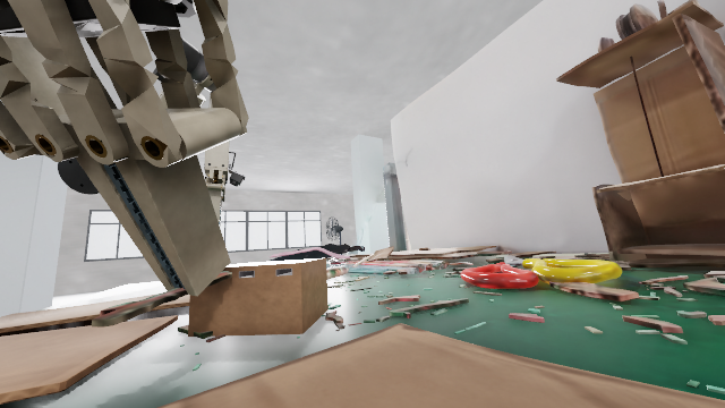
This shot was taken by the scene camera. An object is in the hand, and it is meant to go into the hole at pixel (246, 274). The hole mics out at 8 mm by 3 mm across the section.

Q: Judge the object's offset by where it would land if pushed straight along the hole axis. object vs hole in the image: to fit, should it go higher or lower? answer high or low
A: low
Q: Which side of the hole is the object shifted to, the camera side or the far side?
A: The far side, 8 mm.
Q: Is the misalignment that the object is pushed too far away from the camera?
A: Yes
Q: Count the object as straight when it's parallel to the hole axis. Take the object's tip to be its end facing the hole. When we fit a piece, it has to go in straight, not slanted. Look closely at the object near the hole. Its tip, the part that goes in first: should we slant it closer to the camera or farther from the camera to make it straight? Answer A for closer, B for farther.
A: B
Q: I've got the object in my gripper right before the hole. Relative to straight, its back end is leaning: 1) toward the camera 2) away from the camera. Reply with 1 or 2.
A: 2
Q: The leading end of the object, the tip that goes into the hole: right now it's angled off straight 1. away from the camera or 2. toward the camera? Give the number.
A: 2
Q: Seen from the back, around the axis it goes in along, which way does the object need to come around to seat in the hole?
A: Counterclockwise
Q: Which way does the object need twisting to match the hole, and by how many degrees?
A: Counterclockwise, 10°
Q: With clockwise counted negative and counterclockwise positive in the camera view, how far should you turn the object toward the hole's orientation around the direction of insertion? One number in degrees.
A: +10°
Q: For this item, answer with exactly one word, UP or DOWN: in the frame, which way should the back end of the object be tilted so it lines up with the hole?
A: UP
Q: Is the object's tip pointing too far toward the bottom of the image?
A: No
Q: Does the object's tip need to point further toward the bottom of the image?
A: Yes
